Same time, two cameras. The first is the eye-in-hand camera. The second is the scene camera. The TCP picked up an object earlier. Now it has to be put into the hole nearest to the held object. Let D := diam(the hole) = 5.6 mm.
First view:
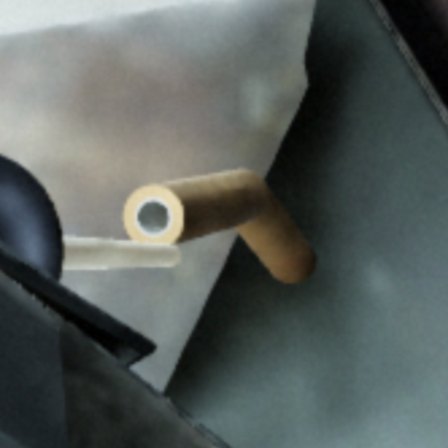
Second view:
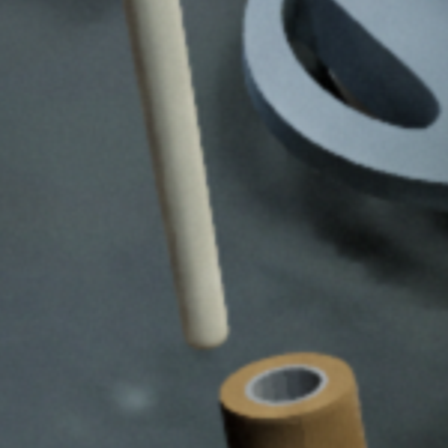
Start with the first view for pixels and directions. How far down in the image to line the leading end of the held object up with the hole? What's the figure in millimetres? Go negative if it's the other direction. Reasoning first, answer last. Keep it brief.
Leading end at (172, 255), hole at (153, 217)
Gap along the axis ≈ 2.6 mm
Pushed straight in, it lands at (177, 253)
Its miss has a component of 41.4 px down in the image
Scale that way ≈ 6.01 px/mm
Offset = 41.4 / 6.01 = 6.9 mm
=> -6.9
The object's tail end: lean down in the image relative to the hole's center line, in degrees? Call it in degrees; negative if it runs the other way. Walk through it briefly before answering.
Leading end at (172, 255)
50 mm back along its center line: (60, 252)
If it were straight, that would be at (55, 292)
The difference has a component of 36.8 px up in the image
At about 7.42 px/mm, that's 36.8 / 7.42 = 5.0 mm
Its tail end leans asin(5.0 / 50) = 6° that way, so its leading end points down in the image
=> -6
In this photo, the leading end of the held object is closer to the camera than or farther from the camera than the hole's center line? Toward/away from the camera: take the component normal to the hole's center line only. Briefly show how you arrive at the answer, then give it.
The first view: leading end at (172, 255), hole at (153, 217)
The second view: leading end at (207, 342), hole at (286, 384)
Let g be the gap along the axis, d the offset away from the first view's camera, and s the offset downward in the first view
s ≈ 6.9 mm
In the first view it looks -1.7 mm out along the axis: 0.34 g + 0.94 d - 0.04 s = -1.7
In the second view it looks 4.4 mm out along the axis: 0.89 g + 0.24 d + 0.39 s = 4.4
Solving: g = 2.6 mm, d = -2.4 mm
=> closer
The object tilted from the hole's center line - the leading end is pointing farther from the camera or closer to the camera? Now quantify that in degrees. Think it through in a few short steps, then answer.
Leading end at (172, 255)
50 mm back along its center line: (60, 252)
If it were straight, that would be at (55, 292)
The difference has a component of 14.4 px closer to the camera
At about 6.8 px/mm, that's 14.4 / 6.8 = 2.1 mm
Its tail end leans asin(2.1 / 50) = 2° that way, so its leading end points farther from the camera
=> 2° farther
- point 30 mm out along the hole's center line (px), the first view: (87, 232)
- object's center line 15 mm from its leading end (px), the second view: (180, 179)
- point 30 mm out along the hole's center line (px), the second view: (225, 29)
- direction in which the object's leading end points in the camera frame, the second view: [0.14, 0.89, 0.43]
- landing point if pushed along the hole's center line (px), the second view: (212, 370)
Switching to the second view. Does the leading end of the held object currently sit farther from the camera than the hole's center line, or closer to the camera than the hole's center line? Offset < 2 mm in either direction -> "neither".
farther
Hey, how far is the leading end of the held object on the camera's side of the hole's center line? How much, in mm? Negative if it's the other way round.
-4.7
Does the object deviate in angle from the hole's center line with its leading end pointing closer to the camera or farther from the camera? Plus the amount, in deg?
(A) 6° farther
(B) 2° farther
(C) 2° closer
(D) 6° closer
A
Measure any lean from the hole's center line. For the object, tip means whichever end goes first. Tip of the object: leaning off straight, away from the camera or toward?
Away
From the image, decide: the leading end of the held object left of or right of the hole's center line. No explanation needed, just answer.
left
